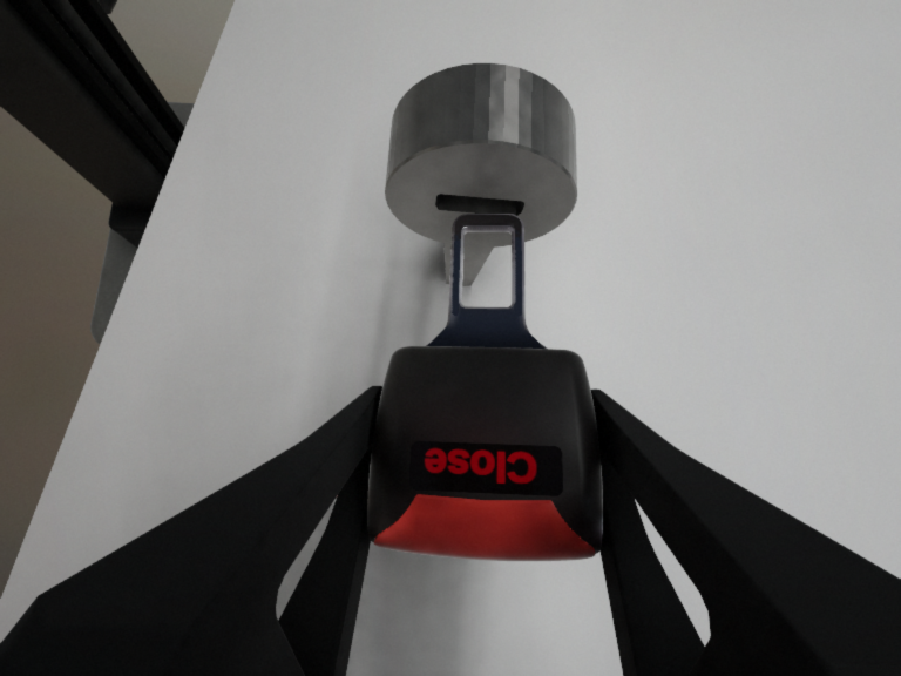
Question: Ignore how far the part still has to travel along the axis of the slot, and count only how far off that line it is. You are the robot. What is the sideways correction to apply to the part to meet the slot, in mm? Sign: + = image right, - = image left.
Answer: -3 mm
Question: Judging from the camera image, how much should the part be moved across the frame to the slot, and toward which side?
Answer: 3 mm toward the left
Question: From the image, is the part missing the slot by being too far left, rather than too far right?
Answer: No
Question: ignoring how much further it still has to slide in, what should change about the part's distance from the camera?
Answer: make it farther
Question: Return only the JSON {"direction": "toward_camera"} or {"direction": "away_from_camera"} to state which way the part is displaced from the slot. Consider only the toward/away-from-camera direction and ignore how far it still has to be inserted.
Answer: {"direction": "toward_camera"}
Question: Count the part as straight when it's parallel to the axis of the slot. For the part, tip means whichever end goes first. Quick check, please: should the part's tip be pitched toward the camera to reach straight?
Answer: Yes
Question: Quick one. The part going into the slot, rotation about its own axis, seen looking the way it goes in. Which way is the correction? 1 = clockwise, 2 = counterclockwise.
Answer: 1
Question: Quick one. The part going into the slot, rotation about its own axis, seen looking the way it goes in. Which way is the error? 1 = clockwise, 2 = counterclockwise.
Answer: 2
